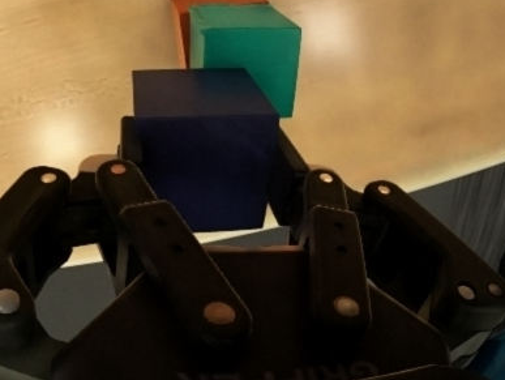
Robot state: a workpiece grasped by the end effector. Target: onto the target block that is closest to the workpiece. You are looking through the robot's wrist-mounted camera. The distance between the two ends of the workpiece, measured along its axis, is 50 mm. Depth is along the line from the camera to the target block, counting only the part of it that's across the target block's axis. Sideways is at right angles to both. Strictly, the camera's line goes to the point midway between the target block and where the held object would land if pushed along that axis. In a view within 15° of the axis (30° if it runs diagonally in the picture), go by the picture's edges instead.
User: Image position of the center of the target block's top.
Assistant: (250, 75)
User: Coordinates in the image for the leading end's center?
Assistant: (188, 119)
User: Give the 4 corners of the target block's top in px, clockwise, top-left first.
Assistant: (199, 27), (302, 27), (293, 118), (198, 122)
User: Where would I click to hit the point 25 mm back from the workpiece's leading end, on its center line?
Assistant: (196, 146)
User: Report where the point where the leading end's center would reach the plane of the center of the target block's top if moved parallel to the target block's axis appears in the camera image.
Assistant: (188, 117)
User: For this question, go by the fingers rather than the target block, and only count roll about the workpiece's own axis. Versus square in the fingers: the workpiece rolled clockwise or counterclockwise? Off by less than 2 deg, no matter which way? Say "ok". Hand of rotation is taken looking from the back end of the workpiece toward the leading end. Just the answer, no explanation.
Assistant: Counterclockwise
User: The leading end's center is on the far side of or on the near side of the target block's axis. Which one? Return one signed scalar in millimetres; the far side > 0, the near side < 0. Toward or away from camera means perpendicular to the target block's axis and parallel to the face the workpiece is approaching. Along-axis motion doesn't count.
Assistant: +6
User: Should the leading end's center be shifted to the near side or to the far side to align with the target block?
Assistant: Near side
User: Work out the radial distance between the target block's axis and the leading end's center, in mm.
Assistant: 34 mm
